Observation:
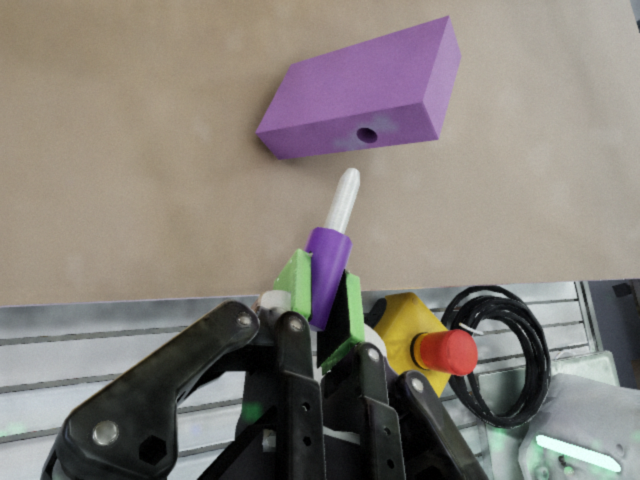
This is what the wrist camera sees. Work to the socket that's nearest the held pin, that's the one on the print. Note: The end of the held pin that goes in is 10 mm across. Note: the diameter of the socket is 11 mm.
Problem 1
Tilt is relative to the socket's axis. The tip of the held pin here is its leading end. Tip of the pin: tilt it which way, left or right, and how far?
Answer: 2° to the right

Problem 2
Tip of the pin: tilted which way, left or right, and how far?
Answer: 2° to the left

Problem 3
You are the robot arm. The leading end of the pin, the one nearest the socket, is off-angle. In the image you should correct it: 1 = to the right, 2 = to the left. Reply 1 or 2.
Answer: 1

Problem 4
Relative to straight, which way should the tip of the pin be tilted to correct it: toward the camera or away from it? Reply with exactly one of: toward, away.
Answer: away

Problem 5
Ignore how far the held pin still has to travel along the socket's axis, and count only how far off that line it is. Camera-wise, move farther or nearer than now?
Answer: Nearer

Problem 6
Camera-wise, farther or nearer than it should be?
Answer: Farther

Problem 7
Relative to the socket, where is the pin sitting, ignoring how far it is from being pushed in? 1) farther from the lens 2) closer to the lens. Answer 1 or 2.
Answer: 1
